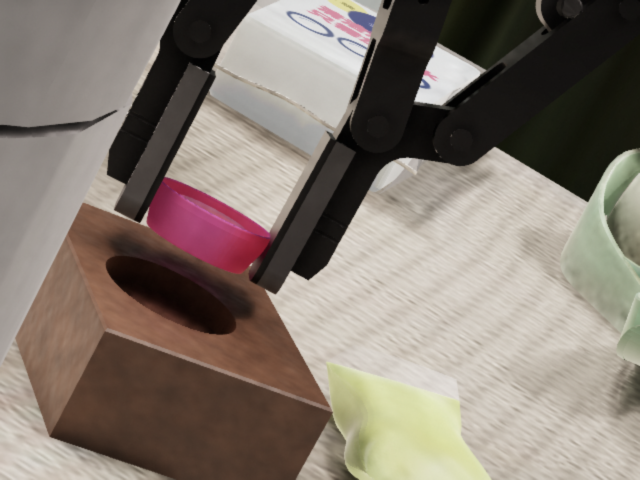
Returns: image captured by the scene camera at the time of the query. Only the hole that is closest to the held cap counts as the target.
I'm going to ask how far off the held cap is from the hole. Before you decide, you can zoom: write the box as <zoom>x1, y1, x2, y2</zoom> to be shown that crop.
<zoom>50, 160, 280, 390</zoom>
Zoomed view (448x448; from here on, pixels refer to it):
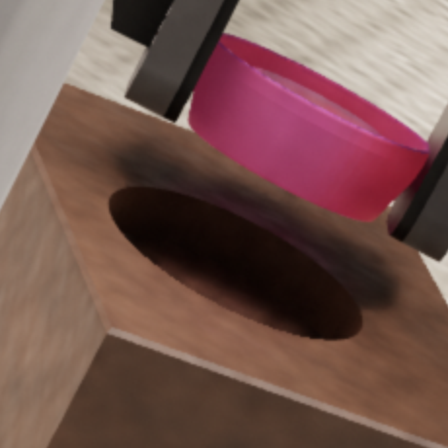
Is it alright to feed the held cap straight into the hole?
No. Swing the held cap's top 9° nearer to the camera, pivoting on its lower end. Shift the held cap 1.77 cm nearer to the camera. Then push it straight in.
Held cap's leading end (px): (280, 171)
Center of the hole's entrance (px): (236, 262)
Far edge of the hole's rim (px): (256, 224)
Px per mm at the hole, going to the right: 8.7
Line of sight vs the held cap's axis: 82°
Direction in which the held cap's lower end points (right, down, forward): [-0.48, 0.87, 0.11]
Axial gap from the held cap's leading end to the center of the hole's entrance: 0.68 cm
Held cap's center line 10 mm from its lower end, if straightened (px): (318, 99)
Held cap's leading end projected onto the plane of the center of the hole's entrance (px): (255, 219)
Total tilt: 9°
